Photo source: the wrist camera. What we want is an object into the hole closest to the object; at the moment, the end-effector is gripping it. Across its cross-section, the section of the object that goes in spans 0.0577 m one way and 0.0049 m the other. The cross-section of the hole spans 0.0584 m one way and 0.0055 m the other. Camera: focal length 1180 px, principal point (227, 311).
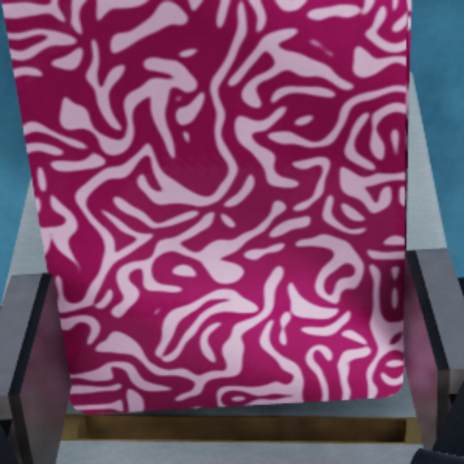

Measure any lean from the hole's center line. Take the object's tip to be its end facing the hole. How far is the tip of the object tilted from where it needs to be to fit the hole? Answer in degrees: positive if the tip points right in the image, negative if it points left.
+4°

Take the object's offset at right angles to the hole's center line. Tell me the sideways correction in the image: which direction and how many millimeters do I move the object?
Right, 0.7 mm

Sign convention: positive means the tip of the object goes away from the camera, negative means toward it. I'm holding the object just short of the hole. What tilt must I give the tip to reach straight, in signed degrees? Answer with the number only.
11
